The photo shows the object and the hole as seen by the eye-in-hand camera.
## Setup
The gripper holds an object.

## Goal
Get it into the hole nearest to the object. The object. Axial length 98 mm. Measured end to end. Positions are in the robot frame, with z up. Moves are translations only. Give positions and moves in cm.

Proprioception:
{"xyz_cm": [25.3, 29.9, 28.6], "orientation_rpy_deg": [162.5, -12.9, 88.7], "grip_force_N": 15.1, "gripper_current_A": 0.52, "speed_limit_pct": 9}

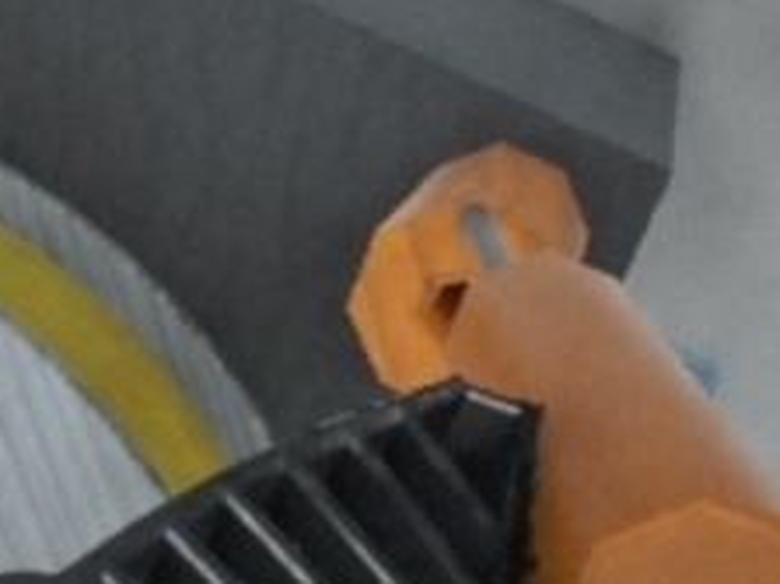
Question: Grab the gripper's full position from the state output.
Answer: [25.3, 29.9, 28.6]
